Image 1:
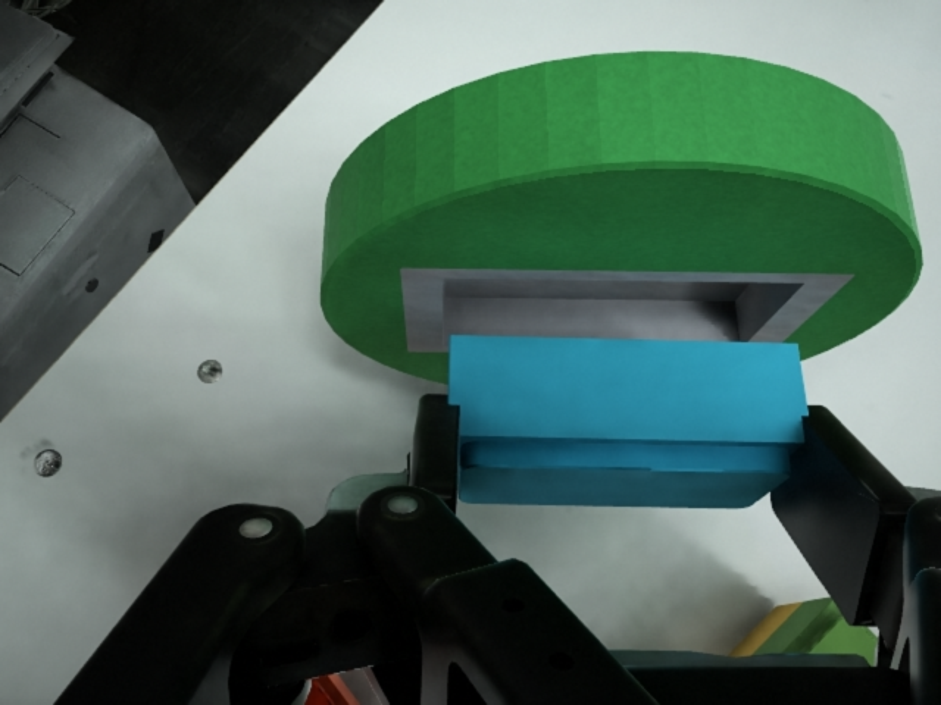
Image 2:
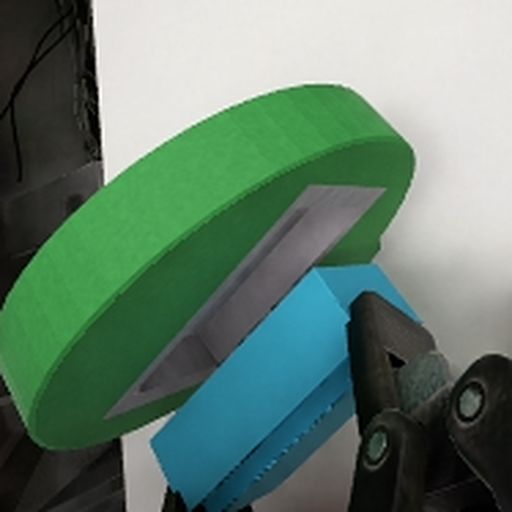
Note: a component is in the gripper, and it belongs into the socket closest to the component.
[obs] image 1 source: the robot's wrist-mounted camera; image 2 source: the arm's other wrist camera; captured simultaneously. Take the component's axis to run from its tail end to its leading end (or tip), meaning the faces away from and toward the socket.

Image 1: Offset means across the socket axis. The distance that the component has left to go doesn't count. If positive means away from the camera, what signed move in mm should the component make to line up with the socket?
+7 mm

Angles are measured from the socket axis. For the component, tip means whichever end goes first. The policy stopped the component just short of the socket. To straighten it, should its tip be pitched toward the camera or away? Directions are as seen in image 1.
Its tip should be pitched toward the camera.
